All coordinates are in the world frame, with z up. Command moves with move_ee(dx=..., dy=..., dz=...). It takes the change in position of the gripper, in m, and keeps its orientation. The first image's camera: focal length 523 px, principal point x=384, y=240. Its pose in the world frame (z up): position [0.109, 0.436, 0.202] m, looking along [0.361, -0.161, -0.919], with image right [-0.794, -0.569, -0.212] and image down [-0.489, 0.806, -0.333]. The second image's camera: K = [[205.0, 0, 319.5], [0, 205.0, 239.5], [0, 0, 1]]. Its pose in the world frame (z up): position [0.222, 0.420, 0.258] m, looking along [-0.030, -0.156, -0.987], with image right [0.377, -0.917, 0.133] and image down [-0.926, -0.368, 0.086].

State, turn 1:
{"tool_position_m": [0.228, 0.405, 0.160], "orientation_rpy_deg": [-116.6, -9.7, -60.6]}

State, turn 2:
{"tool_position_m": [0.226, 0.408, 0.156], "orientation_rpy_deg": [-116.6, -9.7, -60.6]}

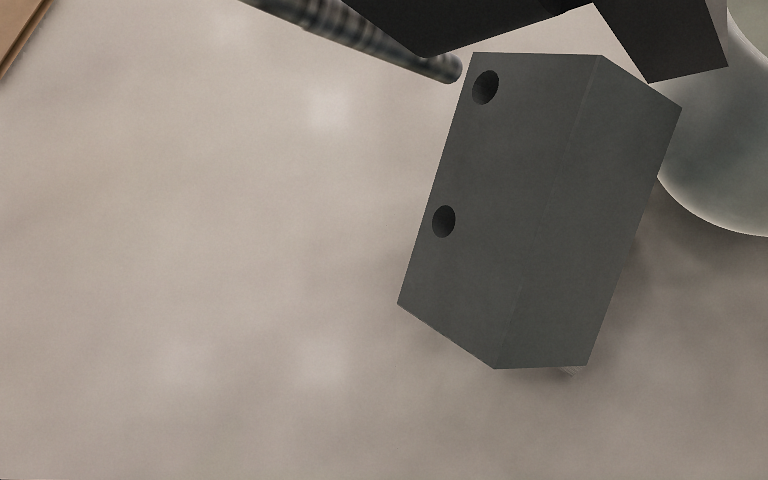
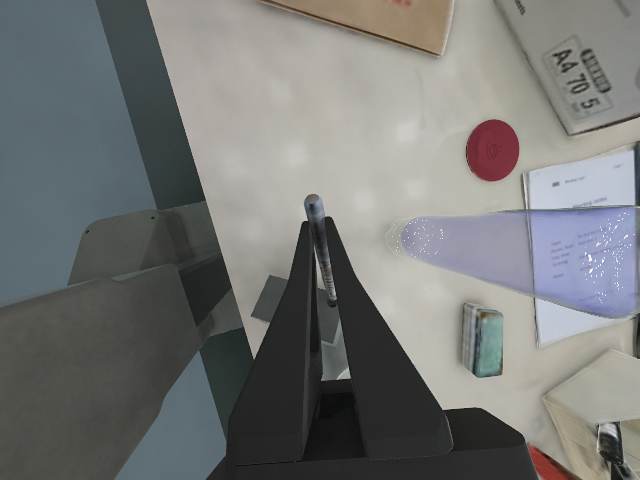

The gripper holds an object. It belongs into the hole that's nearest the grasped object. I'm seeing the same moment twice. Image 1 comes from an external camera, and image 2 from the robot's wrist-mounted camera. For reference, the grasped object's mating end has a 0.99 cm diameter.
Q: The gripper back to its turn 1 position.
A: move_ee(dx=0.002, dy=-0.003, dz=0.004)
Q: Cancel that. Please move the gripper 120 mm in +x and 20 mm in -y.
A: move_ee(dx=0.120, dy=-0.020, dz=0.000)
